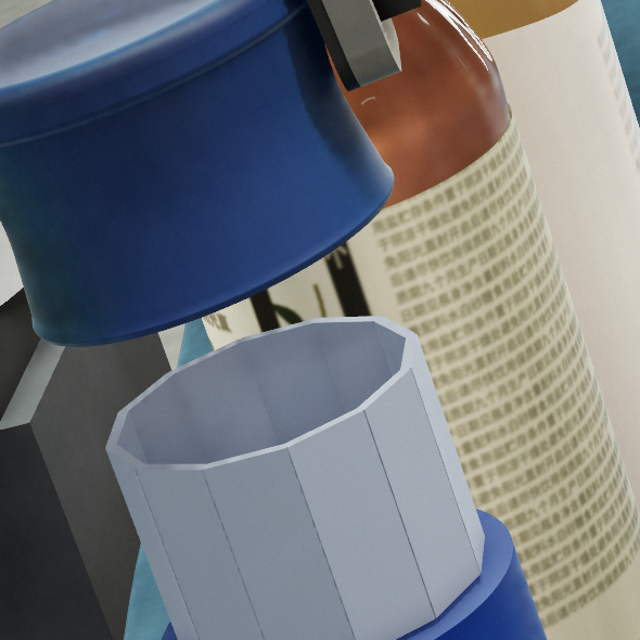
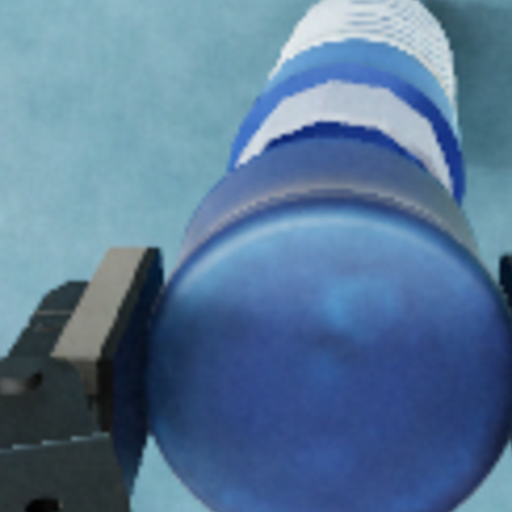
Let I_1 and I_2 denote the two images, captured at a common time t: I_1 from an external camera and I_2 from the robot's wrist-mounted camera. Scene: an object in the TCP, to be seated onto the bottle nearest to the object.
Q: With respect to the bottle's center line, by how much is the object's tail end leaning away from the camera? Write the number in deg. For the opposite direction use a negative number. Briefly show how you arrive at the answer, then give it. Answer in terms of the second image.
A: If it were straight, the object would be seen about 21° from end-on
It's seen about 23° from end-on
Its tail end leans 23 - 21 = 2° away from the camera, so its leading end points towards the camera
=> +2
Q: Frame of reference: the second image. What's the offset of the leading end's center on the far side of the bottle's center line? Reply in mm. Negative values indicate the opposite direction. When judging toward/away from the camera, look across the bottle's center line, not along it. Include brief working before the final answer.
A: The second image: leading end at [328, 283], bottle at [335, 227]
The first image: leading end at [216, 253], bottle at [262, 390]
Let g be the gap along the axis, d the offset away from the second image's camera, and s the offset to the right in the second image
s ≈ 0.7 mm
In the second image it looks 8.5 mm out along the axis: 0.31 g + 0.95 d - 0.01 s = 8.5
In the first image it looks 17.4 mm out along the axis: 0.93 g + 0.35 d + 0.11 s = 17.4
Solving: g = 17.4 mm, d = 3.3 mm
=> +3.3
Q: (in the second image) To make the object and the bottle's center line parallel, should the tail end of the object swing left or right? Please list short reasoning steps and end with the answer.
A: Leading end at [328, 283]
30 mm back along its center line: [331, 379]
If it were straight, that would be at [312, 368]
The difference has a component of 20.9 px right
At about 7.95 px/mm, that's 20.9 / 7.95 = 2.6 mm
Its tail end leans asin(2.6 / 30) = 5° that way, so its leading end points left
=> left
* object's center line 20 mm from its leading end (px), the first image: [150, 105]
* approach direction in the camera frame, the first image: [0.27, 0.90, 0.35]
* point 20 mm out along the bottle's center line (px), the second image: [327, 268]
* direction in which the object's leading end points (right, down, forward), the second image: [0.01, -0.21, 0.98]
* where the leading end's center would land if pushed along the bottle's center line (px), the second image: [336, 246]
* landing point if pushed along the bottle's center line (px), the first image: [261, 380]
